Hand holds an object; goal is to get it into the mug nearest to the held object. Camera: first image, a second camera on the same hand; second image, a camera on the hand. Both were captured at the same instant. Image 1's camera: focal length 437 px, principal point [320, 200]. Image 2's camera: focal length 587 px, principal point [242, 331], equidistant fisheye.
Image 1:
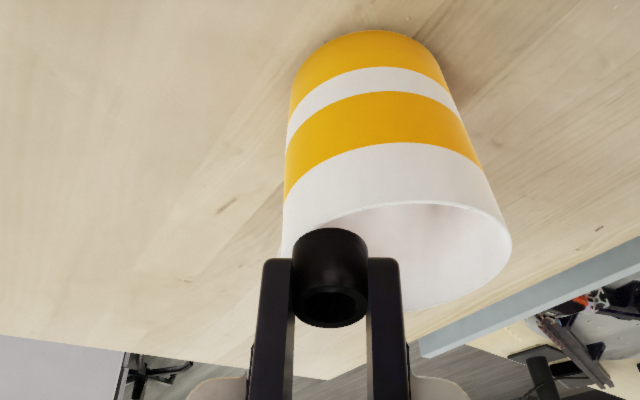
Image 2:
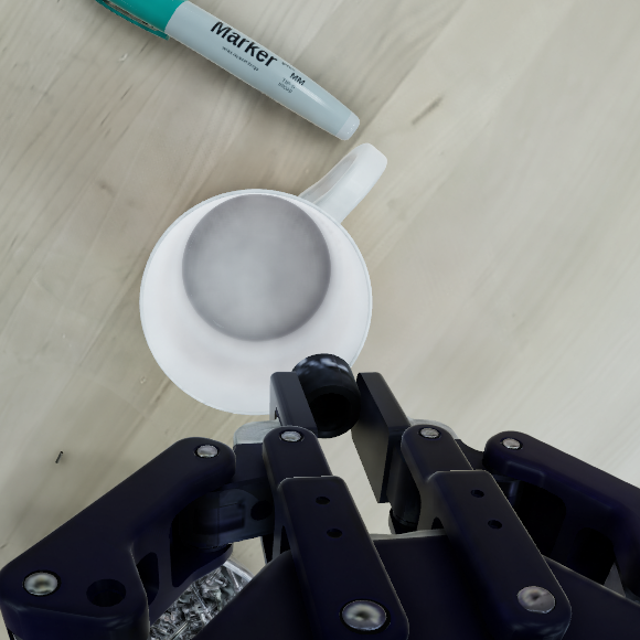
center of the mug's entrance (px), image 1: [393, 269]
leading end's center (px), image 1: [330, 253]
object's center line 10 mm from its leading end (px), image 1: [330, 283]
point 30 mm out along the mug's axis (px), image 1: [410, 365]
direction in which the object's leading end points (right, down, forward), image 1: [0.02, -0.68, 0.74]
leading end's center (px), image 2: [320, 382]
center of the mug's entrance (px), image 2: [255, 307]
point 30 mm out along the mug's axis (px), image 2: [254, 335]
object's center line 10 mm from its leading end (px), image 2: [325, 399]
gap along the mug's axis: 5.8 mm
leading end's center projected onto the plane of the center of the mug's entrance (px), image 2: [318, 375]
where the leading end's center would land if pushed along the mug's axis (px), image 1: [328, 235]
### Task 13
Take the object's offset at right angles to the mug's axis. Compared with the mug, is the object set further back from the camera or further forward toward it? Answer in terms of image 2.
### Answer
Further back
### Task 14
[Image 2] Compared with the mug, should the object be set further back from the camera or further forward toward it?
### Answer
Further forward
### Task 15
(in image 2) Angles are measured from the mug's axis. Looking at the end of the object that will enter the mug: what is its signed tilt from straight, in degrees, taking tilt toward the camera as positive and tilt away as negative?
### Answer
10°
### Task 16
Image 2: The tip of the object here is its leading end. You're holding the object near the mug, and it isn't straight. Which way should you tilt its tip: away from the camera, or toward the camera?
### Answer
away
